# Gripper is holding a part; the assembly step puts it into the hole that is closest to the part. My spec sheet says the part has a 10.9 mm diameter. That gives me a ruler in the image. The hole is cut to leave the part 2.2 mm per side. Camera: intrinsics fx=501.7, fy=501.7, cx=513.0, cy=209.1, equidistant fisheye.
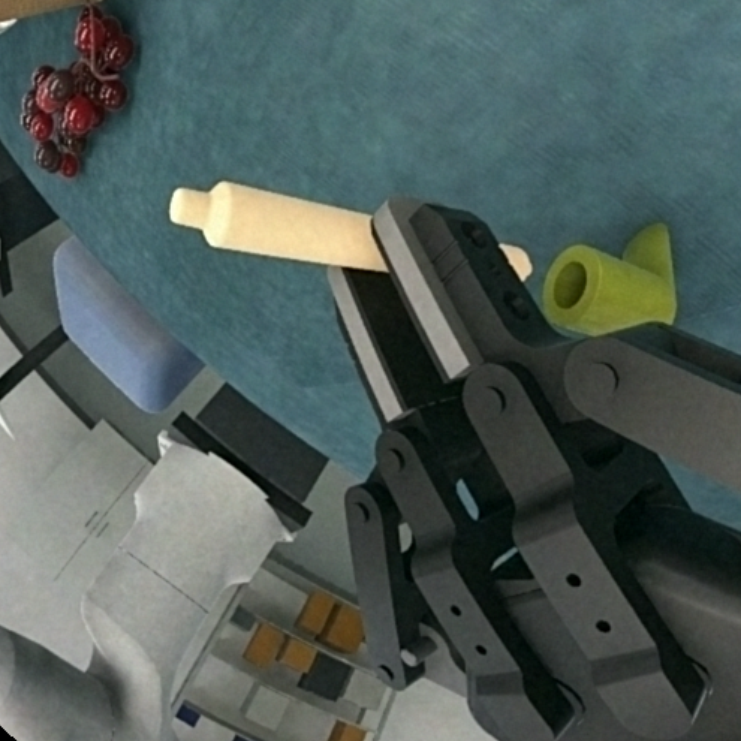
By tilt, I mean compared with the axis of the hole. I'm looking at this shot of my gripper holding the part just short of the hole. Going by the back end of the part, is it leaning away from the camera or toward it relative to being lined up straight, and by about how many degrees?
Toward the camera, 23°
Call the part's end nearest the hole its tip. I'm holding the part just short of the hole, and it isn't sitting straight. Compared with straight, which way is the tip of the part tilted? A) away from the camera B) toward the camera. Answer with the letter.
A
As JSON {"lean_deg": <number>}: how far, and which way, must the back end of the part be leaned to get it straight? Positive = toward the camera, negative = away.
{"lean_deg": -23}
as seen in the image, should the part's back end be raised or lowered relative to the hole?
it should be raised.
